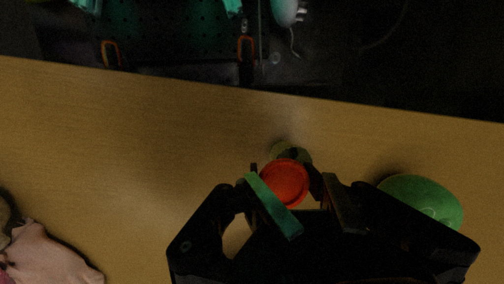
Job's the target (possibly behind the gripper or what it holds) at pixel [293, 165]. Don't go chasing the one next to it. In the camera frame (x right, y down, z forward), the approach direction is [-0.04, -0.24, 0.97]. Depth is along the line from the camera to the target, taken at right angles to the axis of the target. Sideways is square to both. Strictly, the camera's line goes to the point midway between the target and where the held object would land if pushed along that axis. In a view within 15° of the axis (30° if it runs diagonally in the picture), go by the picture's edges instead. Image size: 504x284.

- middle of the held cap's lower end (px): [282, 183]
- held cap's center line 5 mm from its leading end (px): [283, 185]
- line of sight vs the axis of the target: 28 degrees
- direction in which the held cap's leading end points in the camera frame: [-0.05, -0.18, 0.98]
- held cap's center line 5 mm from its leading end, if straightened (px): [283, 185]
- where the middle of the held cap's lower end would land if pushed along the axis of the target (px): [277, 172]

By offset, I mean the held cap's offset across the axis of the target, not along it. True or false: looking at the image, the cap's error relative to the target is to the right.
False

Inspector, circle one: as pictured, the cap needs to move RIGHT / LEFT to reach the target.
Right
